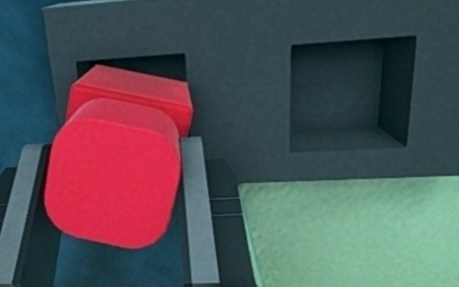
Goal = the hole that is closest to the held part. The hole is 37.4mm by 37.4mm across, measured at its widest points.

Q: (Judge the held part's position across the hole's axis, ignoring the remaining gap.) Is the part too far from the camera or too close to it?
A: Too far from the camera, by 1.6 mm.

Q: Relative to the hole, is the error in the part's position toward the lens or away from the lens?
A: Away from the lens

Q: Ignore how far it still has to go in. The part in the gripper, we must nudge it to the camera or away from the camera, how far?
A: To the camera, 1.6 mm.

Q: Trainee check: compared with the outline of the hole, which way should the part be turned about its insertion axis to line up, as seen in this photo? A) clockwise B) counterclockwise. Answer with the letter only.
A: B

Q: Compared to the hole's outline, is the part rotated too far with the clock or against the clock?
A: with

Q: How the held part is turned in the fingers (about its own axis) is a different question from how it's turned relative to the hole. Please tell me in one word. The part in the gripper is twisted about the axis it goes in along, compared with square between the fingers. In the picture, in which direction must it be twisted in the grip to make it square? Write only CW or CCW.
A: CCW

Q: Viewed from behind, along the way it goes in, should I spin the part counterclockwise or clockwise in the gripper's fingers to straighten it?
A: counterclockwise

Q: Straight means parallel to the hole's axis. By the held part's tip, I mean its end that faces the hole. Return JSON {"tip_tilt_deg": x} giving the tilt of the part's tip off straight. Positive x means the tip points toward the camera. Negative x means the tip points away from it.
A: {"tip_tilt_deg": -4}

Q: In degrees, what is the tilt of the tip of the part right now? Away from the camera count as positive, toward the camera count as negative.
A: +4°

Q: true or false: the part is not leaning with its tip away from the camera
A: false
